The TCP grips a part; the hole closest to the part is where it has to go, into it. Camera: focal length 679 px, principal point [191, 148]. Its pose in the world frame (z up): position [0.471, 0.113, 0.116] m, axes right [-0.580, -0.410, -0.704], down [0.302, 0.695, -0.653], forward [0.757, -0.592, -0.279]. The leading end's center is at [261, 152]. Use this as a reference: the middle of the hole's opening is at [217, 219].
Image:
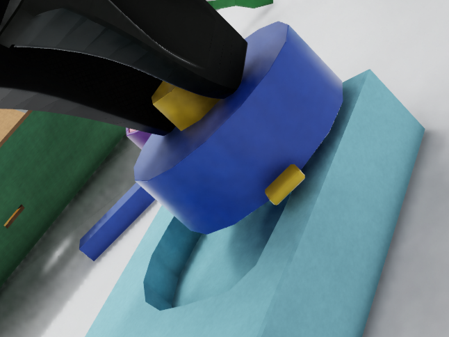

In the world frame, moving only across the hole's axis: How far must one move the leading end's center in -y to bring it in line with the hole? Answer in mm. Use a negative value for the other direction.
-23.2
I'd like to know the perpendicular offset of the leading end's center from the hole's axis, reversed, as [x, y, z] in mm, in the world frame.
[13.6, 23.2, 0.0]
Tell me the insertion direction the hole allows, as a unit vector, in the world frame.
[0.00, 0.00, -1.00]
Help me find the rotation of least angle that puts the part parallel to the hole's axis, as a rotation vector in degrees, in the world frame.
[-1, -1, 0]
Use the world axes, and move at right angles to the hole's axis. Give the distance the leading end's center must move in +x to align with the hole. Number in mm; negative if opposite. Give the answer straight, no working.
13.6
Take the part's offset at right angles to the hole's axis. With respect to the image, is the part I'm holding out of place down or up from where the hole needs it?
up
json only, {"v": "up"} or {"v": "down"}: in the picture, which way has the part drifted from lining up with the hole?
{"v": "up"}
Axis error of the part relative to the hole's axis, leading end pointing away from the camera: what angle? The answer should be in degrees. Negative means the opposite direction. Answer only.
-1.2
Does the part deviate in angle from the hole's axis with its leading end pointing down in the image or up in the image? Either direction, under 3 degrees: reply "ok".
ok
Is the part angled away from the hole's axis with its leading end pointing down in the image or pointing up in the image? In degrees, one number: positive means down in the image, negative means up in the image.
0.2
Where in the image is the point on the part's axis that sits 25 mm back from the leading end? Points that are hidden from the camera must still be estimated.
[210, 102]
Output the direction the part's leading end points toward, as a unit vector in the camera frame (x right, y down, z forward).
[0.71, 0.66, 0.26]
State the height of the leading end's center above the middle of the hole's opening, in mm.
3.5 mm
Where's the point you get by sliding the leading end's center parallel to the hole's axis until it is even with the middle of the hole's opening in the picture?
[268, 158]
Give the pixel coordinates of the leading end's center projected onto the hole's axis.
[210, 212]
